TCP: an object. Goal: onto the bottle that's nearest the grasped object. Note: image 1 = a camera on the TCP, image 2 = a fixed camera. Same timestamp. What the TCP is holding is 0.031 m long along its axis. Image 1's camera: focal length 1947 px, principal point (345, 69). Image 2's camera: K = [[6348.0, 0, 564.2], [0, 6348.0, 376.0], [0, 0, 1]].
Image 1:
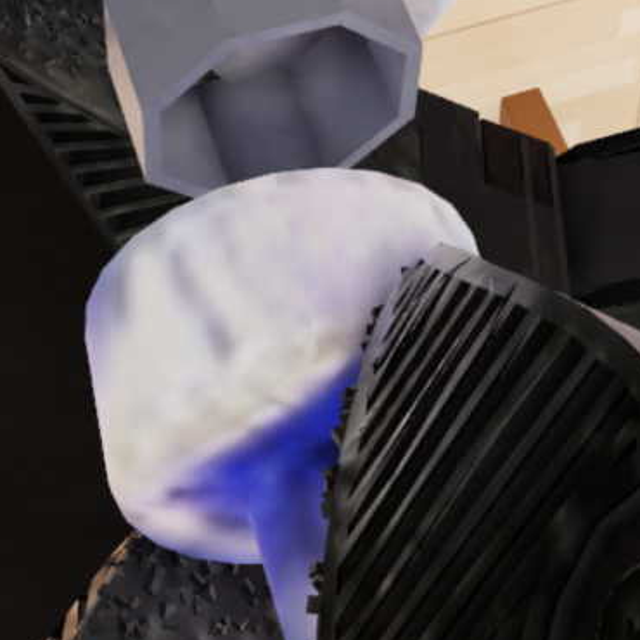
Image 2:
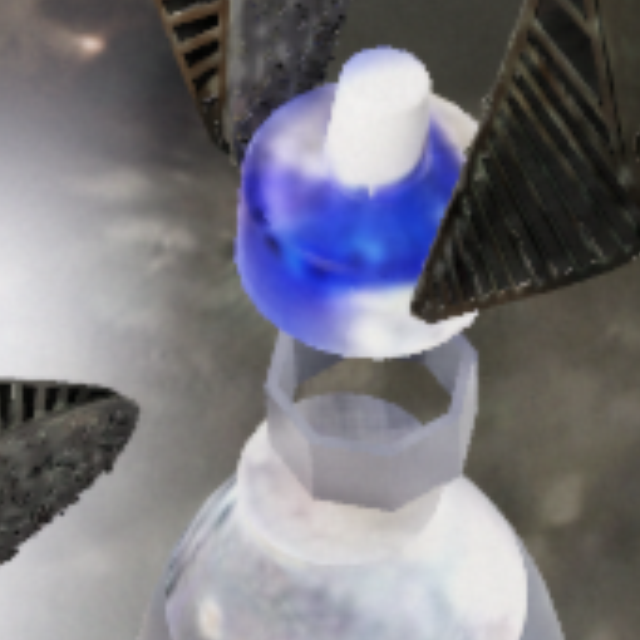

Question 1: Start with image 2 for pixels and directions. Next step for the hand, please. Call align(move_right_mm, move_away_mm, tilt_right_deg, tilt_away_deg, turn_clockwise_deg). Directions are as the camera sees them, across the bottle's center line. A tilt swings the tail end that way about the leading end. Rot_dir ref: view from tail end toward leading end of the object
align(0.0, -5.0, -6, -5, 0)
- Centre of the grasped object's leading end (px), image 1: (281, 290)
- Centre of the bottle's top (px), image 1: (284, 114)
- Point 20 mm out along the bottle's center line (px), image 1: (365, 324)
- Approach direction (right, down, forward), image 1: [-0.32, -0.76, 0.56]
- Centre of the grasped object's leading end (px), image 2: (366, 260)
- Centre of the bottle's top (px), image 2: (370, 369)
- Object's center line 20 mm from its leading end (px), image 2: (378, 144)
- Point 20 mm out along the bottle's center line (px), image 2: (366, 269)
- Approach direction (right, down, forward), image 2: [0.00, 0.56, 0.83]
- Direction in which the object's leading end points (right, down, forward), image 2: [-0.09, 0.63, 0.77]
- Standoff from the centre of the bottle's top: 14.8 mm
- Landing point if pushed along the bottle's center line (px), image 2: (369, 334)
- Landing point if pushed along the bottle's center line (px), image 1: (226, 137)
